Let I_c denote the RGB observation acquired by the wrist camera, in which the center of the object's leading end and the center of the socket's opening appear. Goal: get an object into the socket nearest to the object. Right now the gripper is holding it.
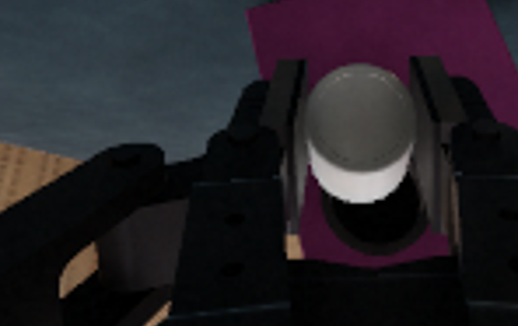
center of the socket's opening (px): (377, 192)
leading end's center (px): (359, 150)
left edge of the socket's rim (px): (330, 192)
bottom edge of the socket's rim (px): (379, 243)
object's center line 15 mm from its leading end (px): (360, 130)

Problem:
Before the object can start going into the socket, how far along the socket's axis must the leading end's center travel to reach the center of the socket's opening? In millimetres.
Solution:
Can't tell exactly from nearly end-on: about 19 to 39 mm. A look from the side would settle it.
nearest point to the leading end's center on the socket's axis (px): (380, 176)
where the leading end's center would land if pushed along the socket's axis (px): (358, 169)

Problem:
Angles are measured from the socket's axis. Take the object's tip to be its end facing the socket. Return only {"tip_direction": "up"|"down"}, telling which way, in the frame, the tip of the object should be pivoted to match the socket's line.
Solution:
{"tip_direction": "up"}

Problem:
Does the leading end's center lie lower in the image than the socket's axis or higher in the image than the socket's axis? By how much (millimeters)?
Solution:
6.2 mm higher

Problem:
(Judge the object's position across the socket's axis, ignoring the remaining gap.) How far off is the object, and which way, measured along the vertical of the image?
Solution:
6.2 mm toward the top

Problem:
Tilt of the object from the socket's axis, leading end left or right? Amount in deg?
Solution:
0.6 degrees left

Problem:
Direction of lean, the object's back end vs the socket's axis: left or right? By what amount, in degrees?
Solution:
0.6 degrees right
